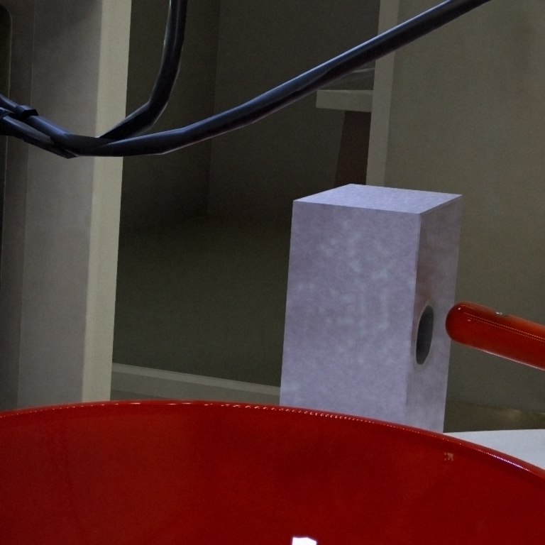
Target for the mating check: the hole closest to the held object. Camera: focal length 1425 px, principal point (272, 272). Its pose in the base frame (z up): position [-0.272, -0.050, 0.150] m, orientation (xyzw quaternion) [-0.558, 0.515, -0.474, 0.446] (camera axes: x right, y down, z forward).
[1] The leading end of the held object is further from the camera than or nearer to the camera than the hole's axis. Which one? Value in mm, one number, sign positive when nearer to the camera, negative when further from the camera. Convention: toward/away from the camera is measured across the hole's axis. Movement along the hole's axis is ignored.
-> -5
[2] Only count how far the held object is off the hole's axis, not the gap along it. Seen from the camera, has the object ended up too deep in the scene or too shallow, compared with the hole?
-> Too deep
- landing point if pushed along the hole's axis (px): (430, 314)
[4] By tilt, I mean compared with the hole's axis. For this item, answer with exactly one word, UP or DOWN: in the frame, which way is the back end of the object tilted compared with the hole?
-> DOWN
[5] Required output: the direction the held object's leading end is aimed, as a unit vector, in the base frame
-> [0.28, 0.94, 0.21]
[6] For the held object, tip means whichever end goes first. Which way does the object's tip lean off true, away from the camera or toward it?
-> Toward
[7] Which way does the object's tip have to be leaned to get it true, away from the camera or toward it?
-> Away
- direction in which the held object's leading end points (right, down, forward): [-0.92, -0.31, 0.25]
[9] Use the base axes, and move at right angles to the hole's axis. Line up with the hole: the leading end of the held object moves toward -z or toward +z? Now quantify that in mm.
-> 6 mm -z
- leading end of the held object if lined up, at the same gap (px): (441, 337)
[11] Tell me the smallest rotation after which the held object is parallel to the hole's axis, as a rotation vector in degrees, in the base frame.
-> [-11, 4, -1]
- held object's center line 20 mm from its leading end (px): (505, 335)
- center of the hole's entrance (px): (424, 335)
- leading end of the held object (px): (446, 316)
